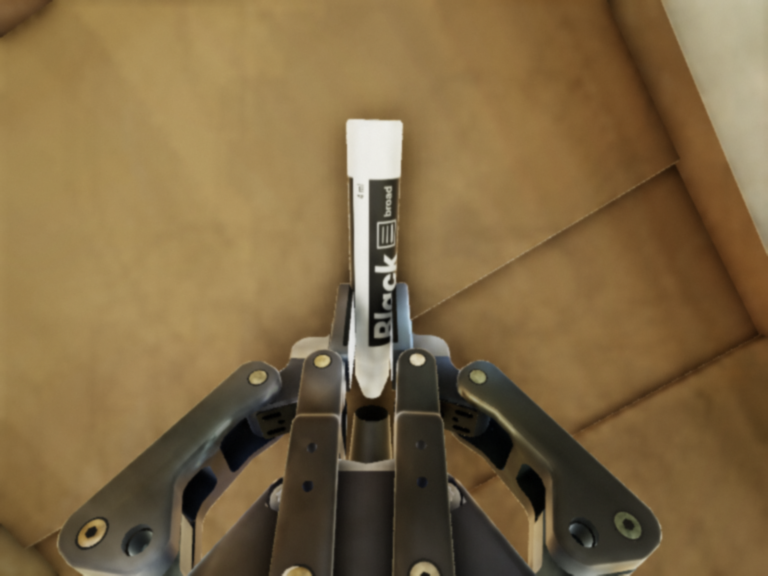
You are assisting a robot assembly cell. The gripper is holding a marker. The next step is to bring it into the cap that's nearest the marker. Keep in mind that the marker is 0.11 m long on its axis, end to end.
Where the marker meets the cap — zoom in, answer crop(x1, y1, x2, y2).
crop(280, 280, 450, 450)
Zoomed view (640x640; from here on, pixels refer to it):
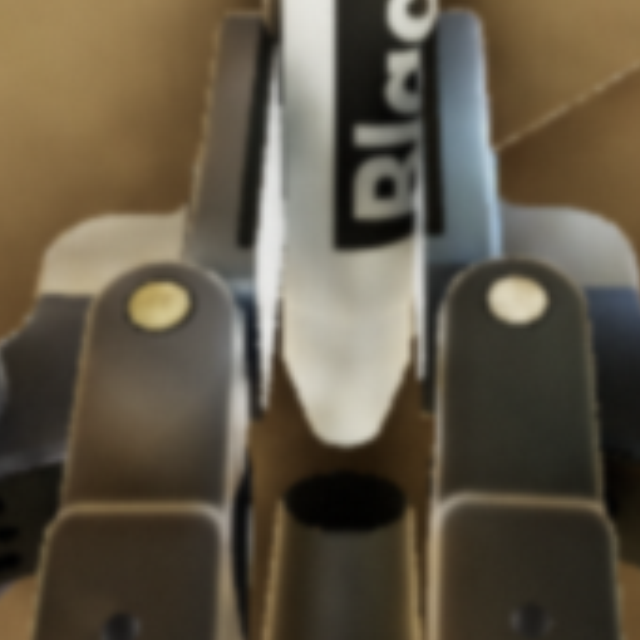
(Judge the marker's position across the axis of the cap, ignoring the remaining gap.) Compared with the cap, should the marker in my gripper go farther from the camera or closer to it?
It should go closer to the camera.
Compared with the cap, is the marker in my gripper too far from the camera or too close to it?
It's too far from the camera.
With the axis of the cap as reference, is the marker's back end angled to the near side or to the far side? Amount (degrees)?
near side, 13.7 degrees
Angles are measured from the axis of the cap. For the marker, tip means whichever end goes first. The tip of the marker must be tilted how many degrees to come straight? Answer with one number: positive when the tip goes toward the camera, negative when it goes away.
+13.7°
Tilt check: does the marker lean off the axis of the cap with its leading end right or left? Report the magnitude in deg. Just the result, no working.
right, 0.7 degrees
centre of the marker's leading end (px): (346, 422)
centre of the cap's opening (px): (345, 503)
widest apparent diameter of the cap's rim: 127 px
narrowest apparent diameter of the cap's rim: 60 px
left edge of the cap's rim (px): (281, 501)
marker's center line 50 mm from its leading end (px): (350, 27)
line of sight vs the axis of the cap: 63.0 degrees
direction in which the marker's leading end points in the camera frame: [-0.02, 0.92, 0.40]
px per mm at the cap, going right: 8.6
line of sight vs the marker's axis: 52.1 degrees
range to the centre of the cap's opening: 18.5 cm
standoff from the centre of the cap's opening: 8.9 mm
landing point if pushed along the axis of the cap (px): (344, 494)
